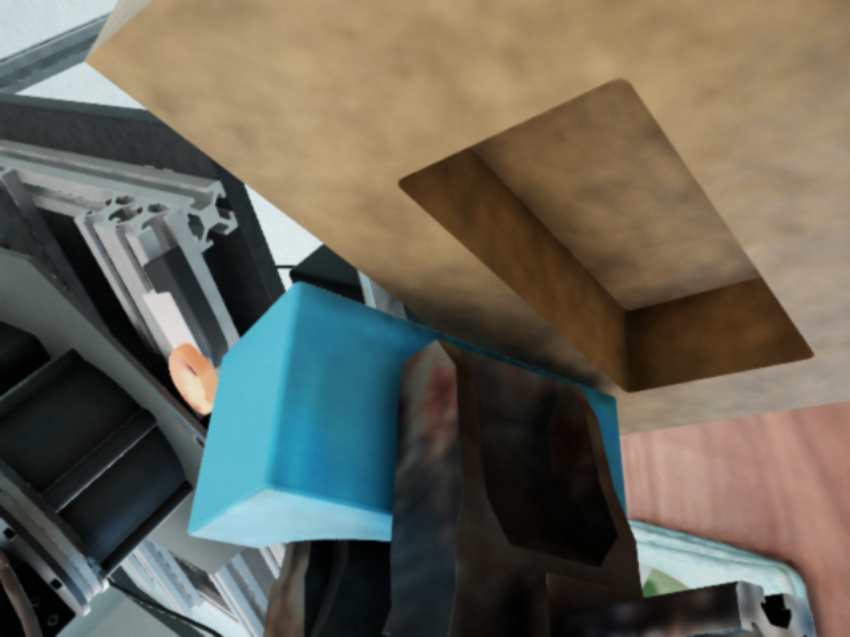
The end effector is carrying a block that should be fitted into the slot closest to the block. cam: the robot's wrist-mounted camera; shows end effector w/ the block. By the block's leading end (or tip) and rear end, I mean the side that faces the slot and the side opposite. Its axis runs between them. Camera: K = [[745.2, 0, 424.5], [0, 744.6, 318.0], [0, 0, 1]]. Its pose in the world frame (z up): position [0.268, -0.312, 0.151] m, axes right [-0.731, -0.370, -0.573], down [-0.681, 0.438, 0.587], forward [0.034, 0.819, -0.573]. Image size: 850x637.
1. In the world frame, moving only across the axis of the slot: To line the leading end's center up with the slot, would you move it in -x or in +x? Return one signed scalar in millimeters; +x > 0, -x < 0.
-13.2
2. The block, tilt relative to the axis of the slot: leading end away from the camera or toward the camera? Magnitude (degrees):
1° toward
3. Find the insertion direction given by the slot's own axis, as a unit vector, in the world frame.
[0.49, 0.00, -0.87]
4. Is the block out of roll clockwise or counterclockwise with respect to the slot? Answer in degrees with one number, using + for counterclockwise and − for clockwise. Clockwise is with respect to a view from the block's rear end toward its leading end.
17
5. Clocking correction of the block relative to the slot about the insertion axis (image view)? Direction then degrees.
CW 17 deg
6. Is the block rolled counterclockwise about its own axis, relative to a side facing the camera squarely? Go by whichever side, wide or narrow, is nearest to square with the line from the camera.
no
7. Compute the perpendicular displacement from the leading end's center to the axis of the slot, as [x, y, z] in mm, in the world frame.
[-13.2, -35.7, -7.4]
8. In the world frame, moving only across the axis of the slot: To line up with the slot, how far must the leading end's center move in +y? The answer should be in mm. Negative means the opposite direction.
-35.7
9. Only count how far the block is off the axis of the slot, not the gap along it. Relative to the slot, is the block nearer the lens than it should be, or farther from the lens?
Farther
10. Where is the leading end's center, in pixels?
(425, 377)
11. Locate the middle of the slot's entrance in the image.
(626, 278)
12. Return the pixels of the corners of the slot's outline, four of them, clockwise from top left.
(393, 182), (624, 74), (816, 357), (626, 393)
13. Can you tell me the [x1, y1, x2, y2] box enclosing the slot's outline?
[393, 74, 816, 393]
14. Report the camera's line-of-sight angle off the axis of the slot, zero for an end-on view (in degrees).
55
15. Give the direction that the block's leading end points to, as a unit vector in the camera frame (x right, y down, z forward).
[0.04, -0.86, 0.51]
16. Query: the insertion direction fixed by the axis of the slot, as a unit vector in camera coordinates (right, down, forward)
[0.14, -0.85, 0.52]
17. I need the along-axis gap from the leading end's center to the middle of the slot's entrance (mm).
5.4
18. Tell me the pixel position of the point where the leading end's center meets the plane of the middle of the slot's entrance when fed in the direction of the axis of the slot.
(429, 349)
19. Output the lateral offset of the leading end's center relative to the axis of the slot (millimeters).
38.8
